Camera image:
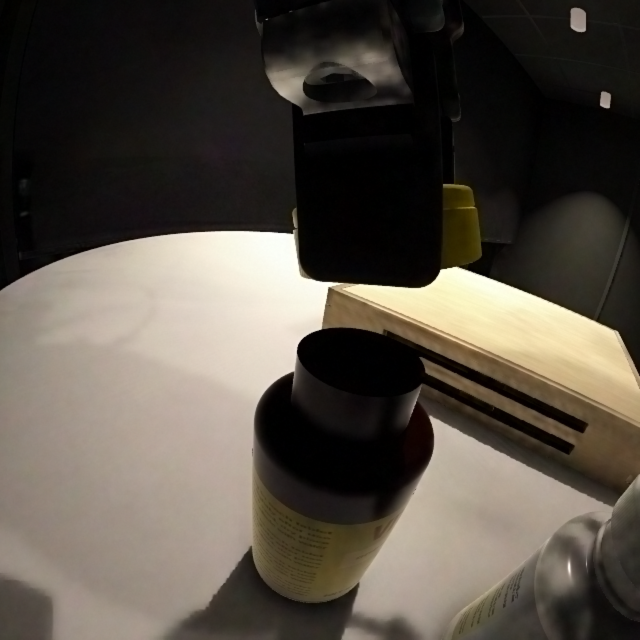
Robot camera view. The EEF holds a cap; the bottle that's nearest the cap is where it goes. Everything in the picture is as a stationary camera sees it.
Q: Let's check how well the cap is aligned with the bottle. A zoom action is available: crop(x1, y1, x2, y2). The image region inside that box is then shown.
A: crop(170, 150, 520, 500)
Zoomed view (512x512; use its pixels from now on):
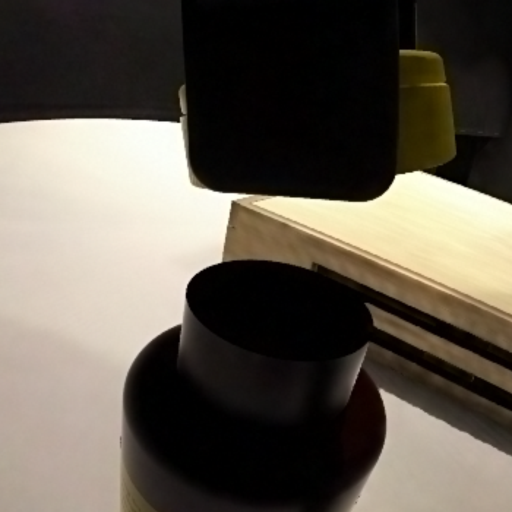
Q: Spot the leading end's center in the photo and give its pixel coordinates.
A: (322, 163)
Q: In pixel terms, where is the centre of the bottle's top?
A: (281, 302)
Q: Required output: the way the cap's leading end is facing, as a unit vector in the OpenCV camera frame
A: [0.15, 0.95, 0.27]
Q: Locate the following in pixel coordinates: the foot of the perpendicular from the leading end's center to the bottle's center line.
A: (312, 162)
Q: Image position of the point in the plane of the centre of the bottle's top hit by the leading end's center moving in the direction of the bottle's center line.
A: (291, 302)
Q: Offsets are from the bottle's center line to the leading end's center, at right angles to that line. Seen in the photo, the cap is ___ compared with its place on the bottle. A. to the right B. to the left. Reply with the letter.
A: A
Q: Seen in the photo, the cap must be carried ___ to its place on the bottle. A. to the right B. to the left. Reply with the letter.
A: B
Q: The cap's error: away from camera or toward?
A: Away from the camera.
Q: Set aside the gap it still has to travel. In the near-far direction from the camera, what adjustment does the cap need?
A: Move it nearer the camera.
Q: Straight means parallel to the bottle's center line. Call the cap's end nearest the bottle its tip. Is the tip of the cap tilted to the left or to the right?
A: The tip is tilted to the right.
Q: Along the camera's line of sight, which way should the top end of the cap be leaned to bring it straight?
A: Toward the camera
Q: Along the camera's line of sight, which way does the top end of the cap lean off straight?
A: Away from the camera
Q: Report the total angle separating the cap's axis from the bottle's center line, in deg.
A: 19.0 degrees
